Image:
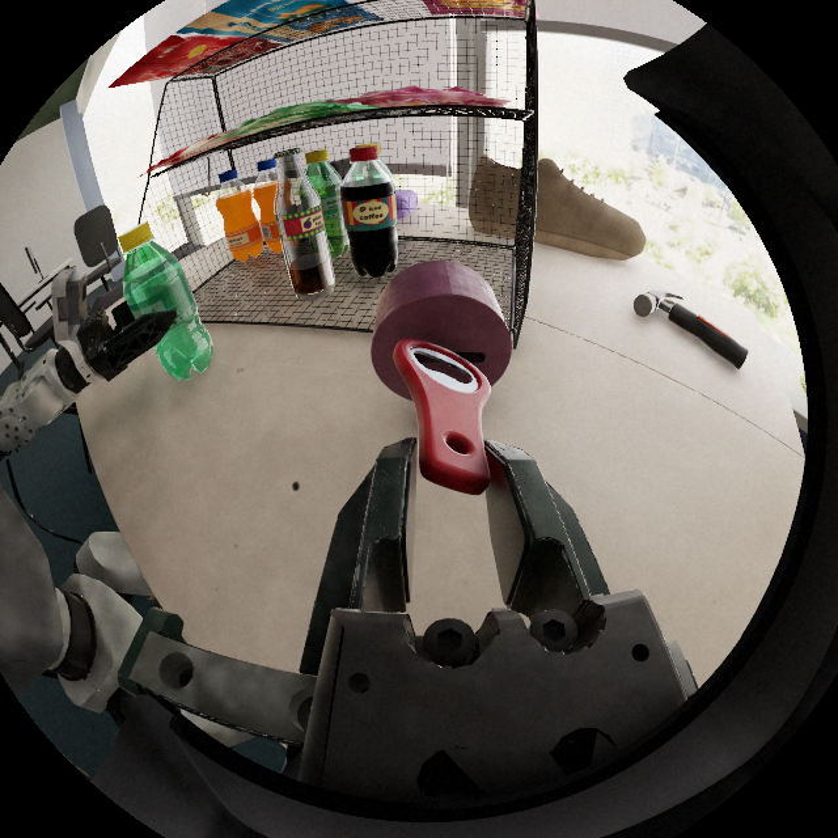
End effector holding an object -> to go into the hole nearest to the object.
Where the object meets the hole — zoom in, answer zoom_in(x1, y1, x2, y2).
zoom_in(220, 300, 540, 620)
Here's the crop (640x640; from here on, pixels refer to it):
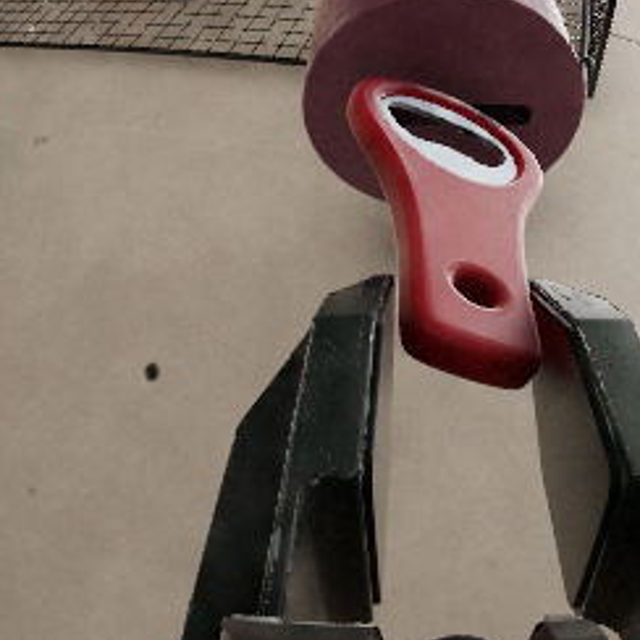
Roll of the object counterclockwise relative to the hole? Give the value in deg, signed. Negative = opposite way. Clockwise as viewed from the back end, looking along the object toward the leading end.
-23
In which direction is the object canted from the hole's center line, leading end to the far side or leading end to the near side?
Far side
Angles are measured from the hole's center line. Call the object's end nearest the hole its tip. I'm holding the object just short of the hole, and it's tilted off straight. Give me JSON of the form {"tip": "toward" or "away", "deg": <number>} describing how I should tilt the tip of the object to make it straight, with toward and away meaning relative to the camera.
{"tip": "toward", "deg": 17}
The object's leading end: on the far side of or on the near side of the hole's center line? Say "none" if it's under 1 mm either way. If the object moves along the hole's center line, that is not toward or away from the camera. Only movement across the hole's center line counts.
Near side
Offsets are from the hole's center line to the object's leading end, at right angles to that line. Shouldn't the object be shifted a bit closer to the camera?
No
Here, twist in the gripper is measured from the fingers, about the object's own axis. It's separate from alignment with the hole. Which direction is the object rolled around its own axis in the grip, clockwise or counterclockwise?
Clockwise
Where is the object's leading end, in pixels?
(442, 101)
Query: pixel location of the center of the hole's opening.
(445, 114)
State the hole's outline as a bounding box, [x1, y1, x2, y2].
[357, 103, 532, 125]
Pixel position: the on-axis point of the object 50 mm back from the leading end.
(454, 194)
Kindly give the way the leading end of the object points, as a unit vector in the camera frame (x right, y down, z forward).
[0.01, -0.54, 0.84]
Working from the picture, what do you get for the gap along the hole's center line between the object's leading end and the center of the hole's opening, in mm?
7.7 mm
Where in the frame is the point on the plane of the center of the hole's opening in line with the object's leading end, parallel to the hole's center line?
(440, 83)
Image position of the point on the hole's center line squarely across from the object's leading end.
(447, 132)
